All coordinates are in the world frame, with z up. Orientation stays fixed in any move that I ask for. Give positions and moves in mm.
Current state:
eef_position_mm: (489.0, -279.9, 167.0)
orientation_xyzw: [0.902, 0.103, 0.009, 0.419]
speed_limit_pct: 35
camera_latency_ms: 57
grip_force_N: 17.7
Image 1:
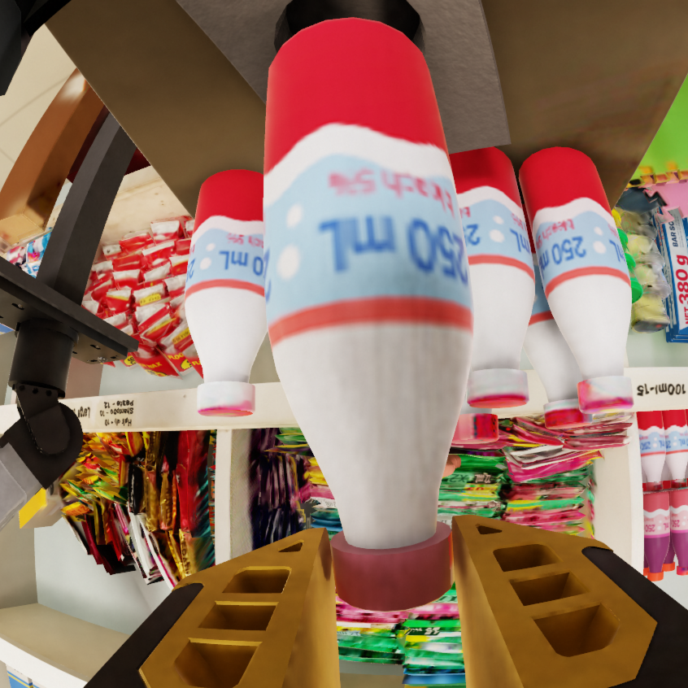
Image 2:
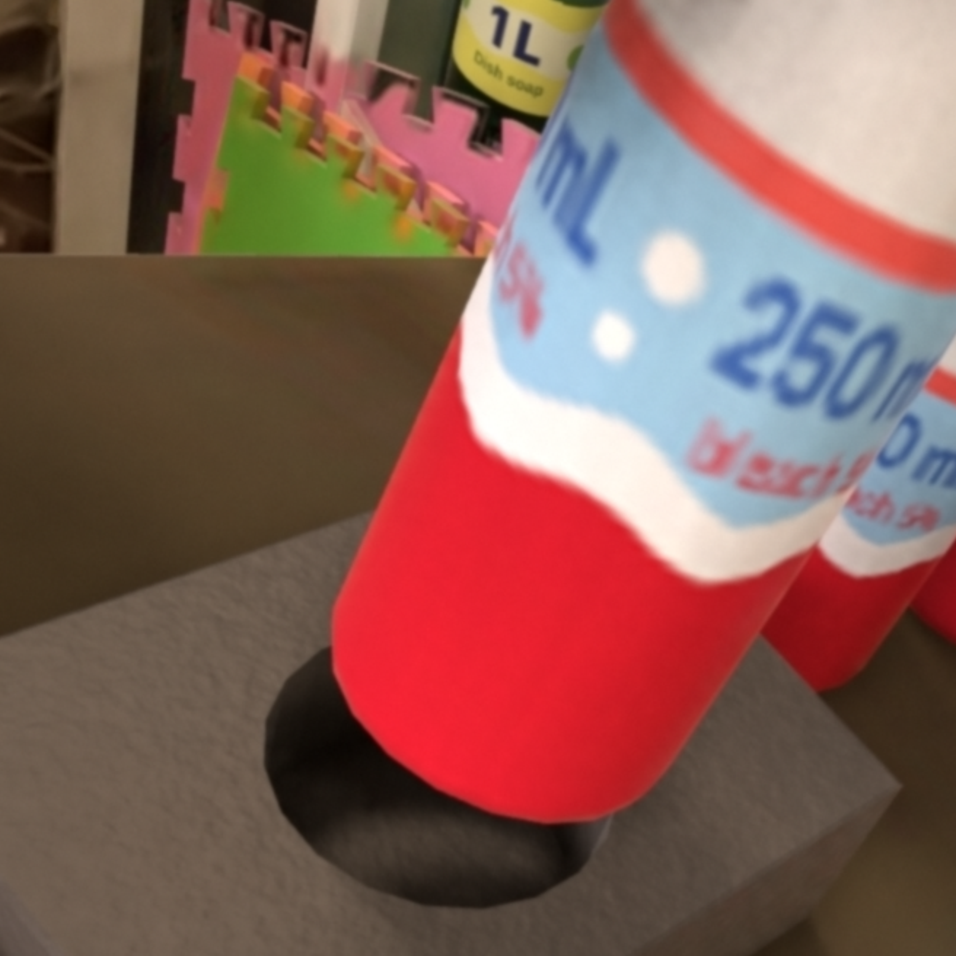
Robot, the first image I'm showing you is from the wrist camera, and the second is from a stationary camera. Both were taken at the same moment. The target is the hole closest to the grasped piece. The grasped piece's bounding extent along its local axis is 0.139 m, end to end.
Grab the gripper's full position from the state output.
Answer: (489.0, -279.9, 167.0)
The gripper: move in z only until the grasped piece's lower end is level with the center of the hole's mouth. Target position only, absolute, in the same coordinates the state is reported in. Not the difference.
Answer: (489.0, -279.9, 154.3)
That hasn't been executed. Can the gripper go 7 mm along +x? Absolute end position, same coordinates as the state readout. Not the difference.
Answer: (496.0, -279.9, 167.0)
